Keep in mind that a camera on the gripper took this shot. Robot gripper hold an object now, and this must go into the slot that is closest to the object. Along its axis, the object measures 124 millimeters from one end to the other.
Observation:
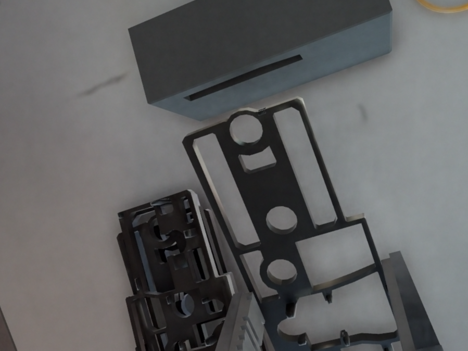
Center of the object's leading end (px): [236, 110]
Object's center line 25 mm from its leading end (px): [266, 185]
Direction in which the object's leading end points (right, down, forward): [-0.36, -0.90, -0.26]
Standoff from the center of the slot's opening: 14.5 mm
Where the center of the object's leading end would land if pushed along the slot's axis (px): [223, 65]
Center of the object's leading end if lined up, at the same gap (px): [253, 118]
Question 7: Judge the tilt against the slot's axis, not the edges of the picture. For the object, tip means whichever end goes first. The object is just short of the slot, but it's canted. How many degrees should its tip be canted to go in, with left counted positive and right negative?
-5°
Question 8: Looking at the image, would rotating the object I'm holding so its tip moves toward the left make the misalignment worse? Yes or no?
Yes
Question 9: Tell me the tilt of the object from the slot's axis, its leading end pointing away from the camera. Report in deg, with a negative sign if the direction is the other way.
-23
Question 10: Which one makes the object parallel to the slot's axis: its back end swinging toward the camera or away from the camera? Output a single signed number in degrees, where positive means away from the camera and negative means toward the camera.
-23
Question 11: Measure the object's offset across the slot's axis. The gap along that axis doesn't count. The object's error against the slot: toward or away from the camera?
Toward
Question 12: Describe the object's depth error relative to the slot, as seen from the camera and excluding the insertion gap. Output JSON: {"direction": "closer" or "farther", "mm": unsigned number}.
{"direction": "closer", "mm": 17.0}
